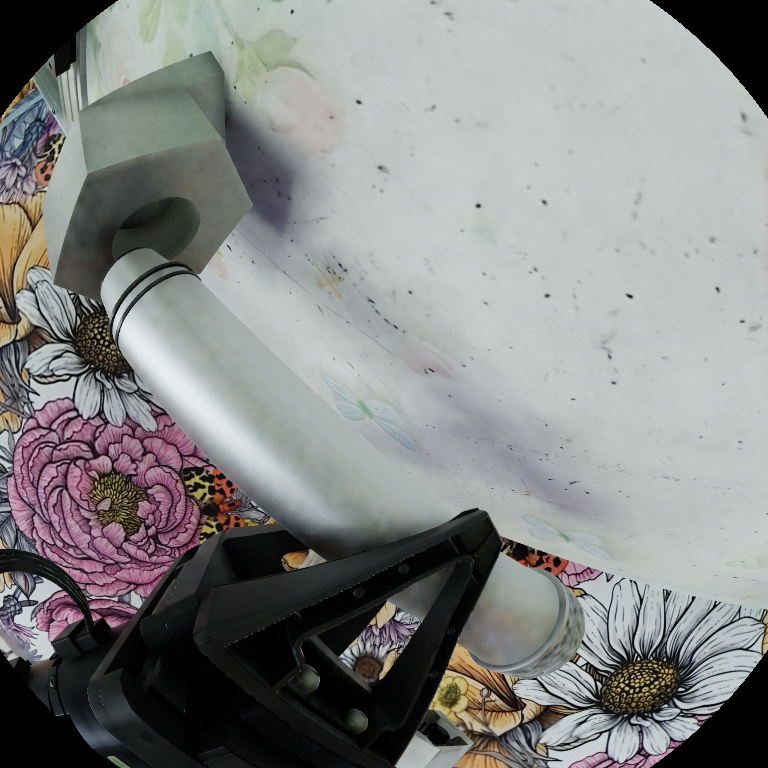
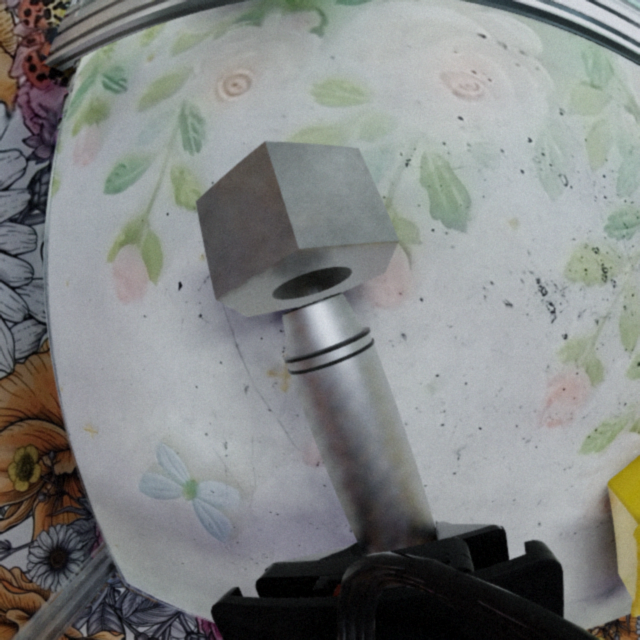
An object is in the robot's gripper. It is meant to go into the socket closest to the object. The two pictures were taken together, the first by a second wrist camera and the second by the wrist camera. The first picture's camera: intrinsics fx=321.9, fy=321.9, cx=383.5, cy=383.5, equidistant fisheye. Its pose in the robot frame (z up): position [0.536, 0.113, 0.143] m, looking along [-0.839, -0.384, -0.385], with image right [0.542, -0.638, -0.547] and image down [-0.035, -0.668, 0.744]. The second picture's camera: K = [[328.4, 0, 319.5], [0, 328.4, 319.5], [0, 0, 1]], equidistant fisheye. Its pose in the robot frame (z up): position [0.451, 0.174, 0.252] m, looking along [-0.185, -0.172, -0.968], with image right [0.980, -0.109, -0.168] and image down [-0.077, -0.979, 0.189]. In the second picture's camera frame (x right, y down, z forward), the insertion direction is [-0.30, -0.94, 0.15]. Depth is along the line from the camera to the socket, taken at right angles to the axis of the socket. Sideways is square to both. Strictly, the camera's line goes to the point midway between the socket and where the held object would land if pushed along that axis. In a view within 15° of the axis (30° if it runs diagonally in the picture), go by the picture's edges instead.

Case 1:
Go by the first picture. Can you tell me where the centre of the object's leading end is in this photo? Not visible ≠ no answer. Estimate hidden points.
(129, 276)
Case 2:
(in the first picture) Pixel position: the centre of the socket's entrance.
(157, 236)
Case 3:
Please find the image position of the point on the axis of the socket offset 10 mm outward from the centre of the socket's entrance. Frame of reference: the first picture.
(165, 254)
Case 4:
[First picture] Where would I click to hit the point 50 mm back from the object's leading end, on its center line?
(217, 380)
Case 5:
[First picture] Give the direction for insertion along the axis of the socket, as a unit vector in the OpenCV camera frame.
[-0.57, -0.82, -0.04]
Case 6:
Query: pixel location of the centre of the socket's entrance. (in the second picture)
(312, 284)
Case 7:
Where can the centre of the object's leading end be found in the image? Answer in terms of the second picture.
(311, 302)
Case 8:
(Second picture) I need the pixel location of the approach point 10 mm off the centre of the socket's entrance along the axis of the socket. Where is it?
(319, 306)
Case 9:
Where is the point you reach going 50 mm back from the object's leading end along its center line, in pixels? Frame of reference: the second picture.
(355, 422)
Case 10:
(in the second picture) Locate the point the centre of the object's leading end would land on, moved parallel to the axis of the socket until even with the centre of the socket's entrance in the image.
(303, 276)
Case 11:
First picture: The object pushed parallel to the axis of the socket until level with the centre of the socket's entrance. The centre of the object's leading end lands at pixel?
(121, 255)
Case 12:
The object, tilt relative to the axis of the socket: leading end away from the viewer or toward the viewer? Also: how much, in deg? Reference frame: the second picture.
Toward, 12 degrees
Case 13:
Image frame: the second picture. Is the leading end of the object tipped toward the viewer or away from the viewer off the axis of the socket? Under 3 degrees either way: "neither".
Toward
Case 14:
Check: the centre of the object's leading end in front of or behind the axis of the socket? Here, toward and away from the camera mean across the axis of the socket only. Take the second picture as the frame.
In front
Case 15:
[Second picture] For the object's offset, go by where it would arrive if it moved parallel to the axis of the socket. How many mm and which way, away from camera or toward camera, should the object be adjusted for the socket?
14.5 mm away from the camera.
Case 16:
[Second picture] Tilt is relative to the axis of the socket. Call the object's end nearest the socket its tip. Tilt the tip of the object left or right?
Right
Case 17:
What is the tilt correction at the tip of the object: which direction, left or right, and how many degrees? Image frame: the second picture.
Right, 3°
